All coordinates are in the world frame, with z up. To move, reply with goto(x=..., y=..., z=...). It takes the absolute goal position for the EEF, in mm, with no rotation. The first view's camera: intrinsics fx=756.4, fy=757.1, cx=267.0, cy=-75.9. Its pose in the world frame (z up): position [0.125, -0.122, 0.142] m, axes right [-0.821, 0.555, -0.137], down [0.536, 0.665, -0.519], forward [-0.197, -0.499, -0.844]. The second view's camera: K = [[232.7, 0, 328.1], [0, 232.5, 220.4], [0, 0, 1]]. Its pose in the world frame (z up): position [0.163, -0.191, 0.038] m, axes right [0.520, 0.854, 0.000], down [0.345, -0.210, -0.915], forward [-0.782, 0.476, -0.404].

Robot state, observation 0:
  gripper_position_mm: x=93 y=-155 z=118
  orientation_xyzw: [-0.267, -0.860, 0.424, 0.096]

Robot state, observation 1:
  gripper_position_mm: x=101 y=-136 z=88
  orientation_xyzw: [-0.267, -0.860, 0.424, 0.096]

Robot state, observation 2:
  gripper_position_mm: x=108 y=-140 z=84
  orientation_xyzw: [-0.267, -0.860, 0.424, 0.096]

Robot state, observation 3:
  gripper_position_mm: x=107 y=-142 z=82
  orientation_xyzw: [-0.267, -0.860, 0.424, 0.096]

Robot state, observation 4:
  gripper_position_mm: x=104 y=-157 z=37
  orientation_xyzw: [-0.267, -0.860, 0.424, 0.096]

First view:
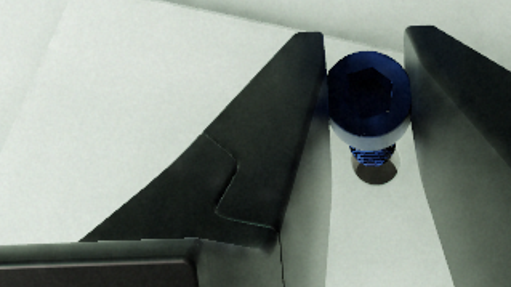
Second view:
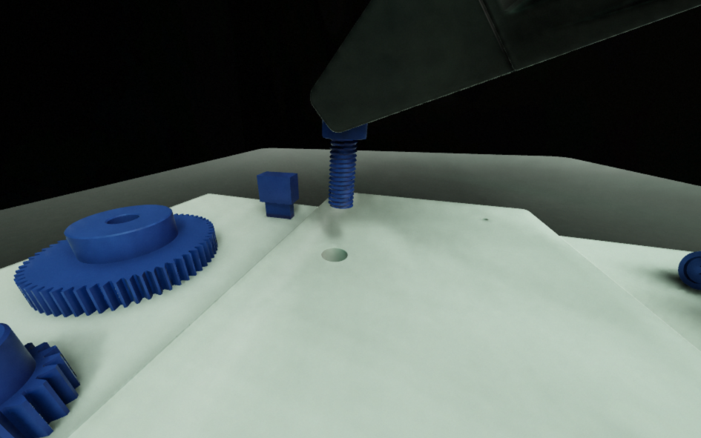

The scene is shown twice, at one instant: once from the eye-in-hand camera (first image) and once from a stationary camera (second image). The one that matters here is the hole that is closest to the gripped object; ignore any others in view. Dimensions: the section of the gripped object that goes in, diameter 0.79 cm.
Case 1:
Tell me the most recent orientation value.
[-0.267, -0.860, 0.424, 0.096]
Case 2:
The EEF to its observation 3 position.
goto(x=107, y=-142, z=82)
